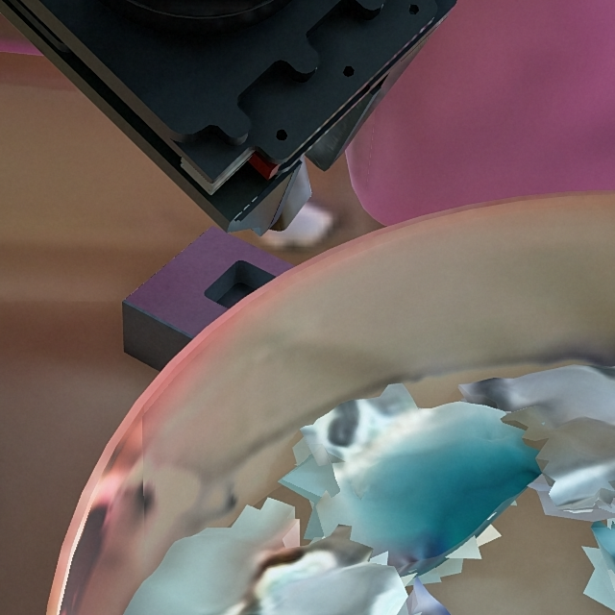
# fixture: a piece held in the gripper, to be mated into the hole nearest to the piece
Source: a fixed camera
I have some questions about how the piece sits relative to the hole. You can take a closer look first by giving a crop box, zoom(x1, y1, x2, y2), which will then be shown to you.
zoom(150, 130, 400, 380)
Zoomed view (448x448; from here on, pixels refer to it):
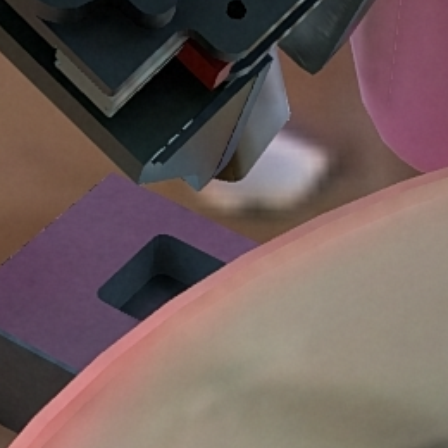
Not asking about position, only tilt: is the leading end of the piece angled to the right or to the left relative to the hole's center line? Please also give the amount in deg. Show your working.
Leading end at (209, 135)
10 mm back along its center line: (197, 82)
If it were straight, that would be at (212, 84)
The difference has a component of 14.9 px to the left
At about 6.55 px/mm, that's 14.9 / 6.55 = 2.3 mm
Its back end leans asin(2.3 / 10) = 13° that way, so its leading end points to the right
Final answer: right, 13 degrees
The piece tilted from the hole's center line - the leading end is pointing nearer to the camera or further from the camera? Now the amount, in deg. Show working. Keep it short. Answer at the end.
Leading end at (209, 135)
10 mm back along its center line: (197, 82)
If it were straight, that would be at (212, 84)
The difference has a component of 2.9 px further from the camera
At about 4.01 px/mm, that's 2.9 / 4.01 = 0.7 mm
Its back end leans asin(0.7 / 10) = 4° that way, so its leading end points nearer to the camera
Final answer: nearer, 4 degrees
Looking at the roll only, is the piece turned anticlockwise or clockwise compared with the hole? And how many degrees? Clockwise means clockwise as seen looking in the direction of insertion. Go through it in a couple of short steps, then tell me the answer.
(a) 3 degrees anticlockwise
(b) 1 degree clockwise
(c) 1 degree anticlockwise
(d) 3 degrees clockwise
Across its leading end, its midline runs from (149, 123) to (270, 148)
Matched to the hole, that would run from (152, 120) to (268, 150)
So it's rolled about 3° anticlockwise
Final answer: a
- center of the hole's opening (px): (182, 291)
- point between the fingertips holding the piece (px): (199, 68)
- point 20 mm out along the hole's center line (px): (187, 198)
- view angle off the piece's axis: 56 degrees
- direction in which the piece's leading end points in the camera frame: [0.16, 0.77, 0.62]
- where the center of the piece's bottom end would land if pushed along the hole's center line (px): (200, 294)
